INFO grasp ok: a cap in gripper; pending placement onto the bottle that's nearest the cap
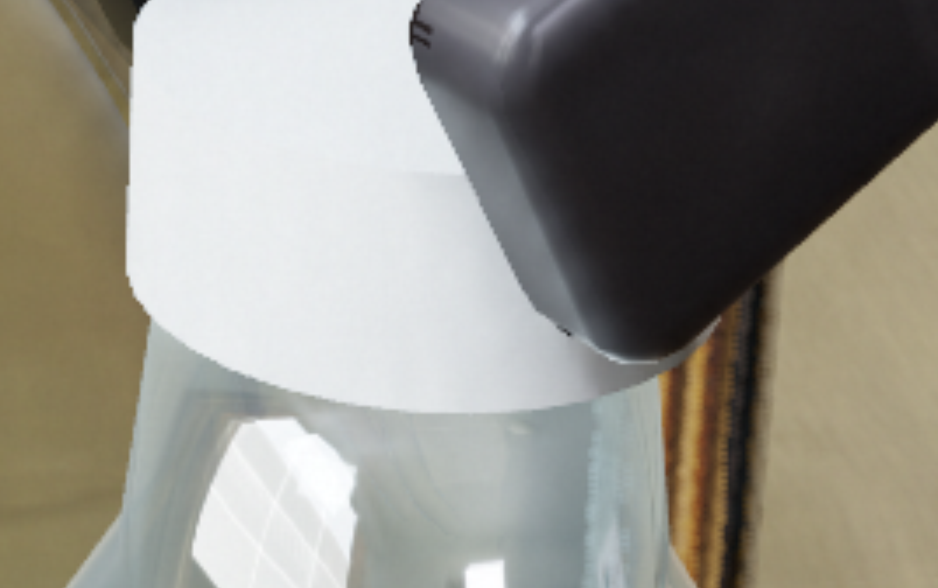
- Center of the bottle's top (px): (403, 332)
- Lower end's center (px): (423, 268)
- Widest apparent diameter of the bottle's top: 511 px
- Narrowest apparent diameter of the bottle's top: 237 px
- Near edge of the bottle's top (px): (396, 460)
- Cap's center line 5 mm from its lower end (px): (429, 177)
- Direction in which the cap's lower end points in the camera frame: [-0.03, 0.93, 0.35]
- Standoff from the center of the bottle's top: 2.8 mm
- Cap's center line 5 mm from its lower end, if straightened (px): (428, 177)
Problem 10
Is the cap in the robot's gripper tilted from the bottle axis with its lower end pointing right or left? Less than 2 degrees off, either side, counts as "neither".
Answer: neither
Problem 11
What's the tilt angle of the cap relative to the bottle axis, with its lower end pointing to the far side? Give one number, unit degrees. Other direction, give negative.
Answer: 0
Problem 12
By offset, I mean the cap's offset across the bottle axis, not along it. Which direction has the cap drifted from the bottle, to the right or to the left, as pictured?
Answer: It has drifted to the right.
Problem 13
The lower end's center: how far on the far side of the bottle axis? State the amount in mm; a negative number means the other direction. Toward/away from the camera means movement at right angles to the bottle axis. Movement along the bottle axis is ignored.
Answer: +1.5
